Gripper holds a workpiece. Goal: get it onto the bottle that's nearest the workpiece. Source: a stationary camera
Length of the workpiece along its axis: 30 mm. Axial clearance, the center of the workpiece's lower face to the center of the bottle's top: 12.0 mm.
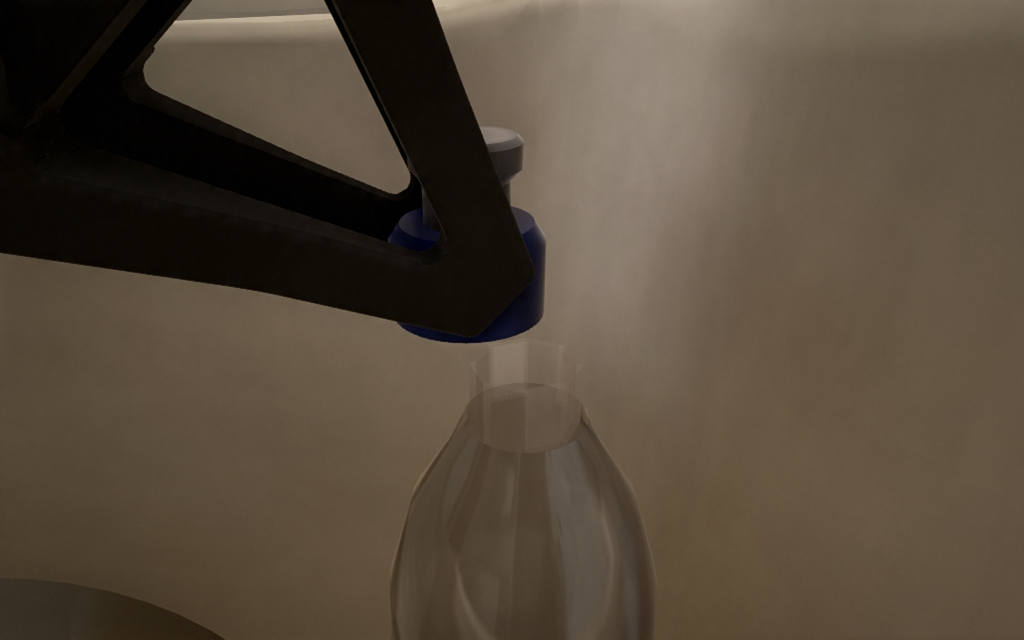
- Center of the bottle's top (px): (526, 363)
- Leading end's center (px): (469, 308)
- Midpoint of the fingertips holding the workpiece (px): (484, 273)
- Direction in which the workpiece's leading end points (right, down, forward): [-0.01, 0.90, 0.44]
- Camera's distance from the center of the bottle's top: 12.6 cm
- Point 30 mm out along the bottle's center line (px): (528, 206)
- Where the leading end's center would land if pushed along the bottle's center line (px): (470, 367)

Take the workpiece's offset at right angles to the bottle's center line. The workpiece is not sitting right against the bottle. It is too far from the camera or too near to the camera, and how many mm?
Too near to the camera, by 1.4 mm.

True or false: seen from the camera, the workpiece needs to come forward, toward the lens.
False

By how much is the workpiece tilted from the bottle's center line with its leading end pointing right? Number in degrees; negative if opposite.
0

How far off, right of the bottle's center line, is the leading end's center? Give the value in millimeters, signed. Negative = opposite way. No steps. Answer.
-10.2

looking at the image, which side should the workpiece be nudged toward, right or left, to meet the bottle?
right

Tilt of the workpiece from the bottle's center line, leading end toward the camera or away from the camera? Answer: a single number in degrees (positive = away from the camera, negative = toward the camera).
1
